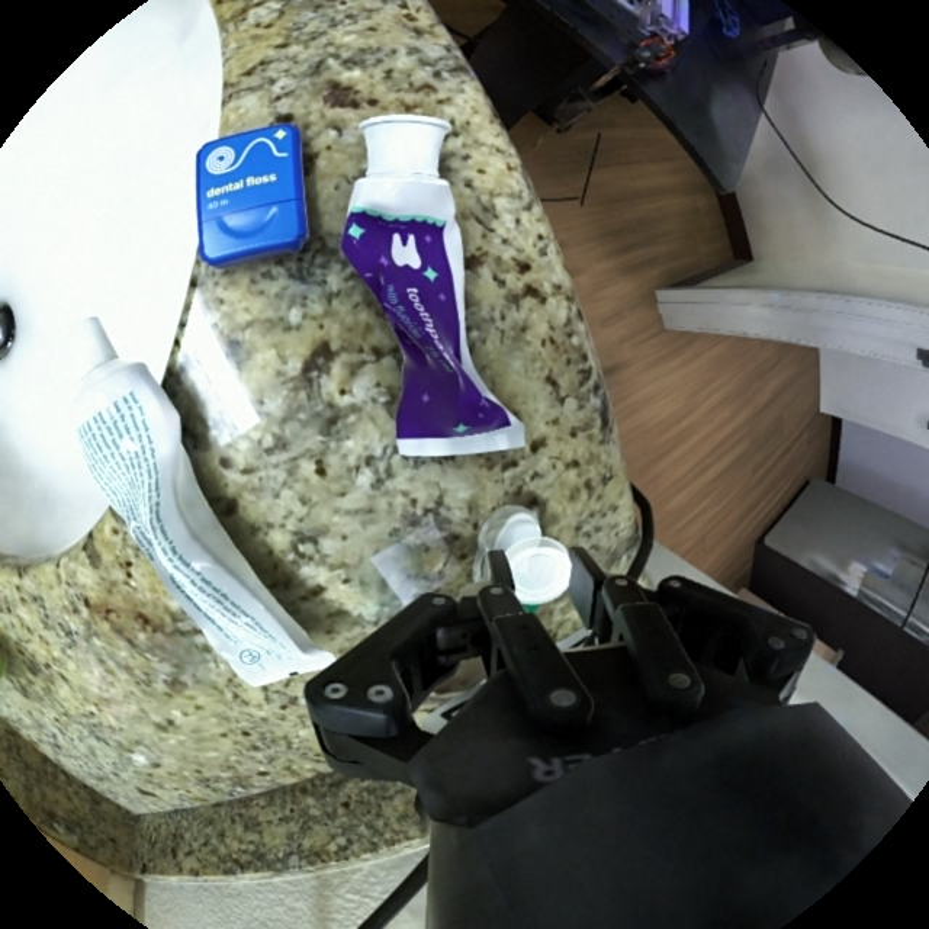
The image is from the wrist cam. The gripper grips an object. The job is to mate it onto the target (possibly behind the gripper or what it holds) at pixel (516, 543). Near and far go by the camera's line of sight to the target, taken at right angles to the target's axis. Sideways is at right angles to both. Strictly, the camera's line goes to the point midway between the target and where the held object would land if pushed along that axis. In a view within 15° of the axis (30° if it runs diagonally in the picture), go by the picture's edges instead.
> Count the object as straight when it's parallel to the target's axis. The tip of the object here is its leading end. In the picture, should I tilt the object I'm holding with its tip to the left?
Yes

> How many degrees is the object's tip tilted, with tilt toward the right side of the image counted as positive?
16°

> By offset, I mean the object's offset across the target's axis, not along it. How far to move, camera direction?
3.9 mm toward the camera.
